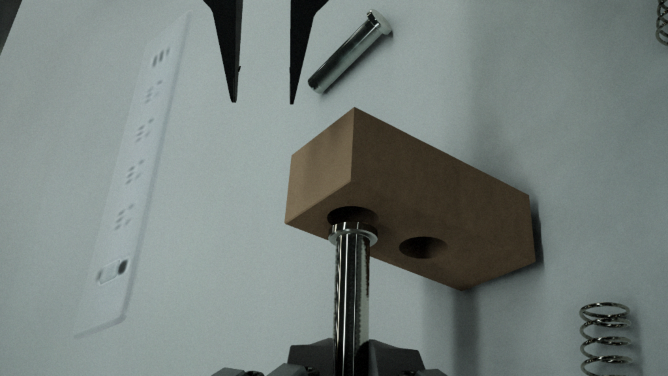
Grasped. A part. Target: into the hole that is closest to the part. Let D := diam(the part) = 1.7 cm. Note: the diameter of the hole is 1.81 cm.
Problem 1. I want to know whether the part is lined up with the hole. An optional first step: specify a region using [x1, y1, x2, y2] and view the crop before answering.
[270, 136, 510, 376]
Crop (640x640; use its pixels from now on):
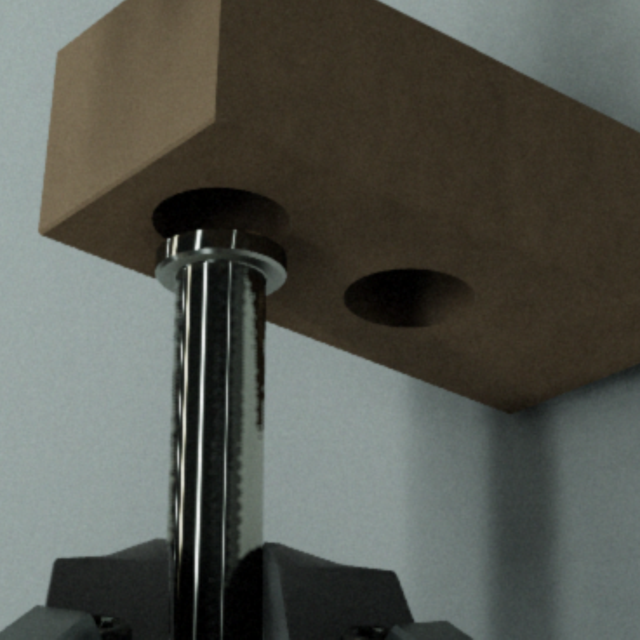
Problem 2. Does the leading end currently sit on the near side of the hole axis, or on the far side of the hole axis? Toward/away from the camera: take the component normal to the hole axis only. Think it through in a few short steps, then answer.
Leading end at (221, 253), hole at (221, 222)
Gap along the axis ≈ 2.4 mm
Pushed straight in, it lands at (221, 236)
Its miss has a component of 14.5 px to the far side
Scale that way ≈ 3.68 px/mm
Offset = 14.5 / 3.68 = 3.9 mm
Answer: Far side
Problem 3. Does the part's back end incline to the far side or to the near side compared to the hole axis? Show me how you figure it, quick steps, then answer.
If it were straight, the part would be seen about 62° from end-on
It's seen about 66° from end-on
Its back end leans 66 - 62 = 4° to the far side, so its leading end points to the near side
Answer: Far side
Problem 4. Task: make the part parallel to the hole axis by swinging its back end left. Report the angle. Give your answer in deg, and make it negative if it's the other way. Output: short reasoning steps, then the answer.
Leading end at (221, 253)
30 mm back along its center line: (216, 476)
If it were straight, that would be at (210, 471)
The difference has a component of 5.8 px right
At about 8.19 px/mm, that's 5.8 / 8.19 = 0.7 mm
Its back end leans asin(0.7 / 30) = 1° that way, so its leading end points left
Answer: 1
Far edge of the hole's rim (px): (220, 255)
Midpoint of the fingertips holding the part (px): (215, 561)
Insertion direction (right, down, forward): [0.06, -0.85, 0.52]
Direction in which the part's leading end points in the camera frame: [0.03, -0.88, 0.46]
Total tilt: 4°
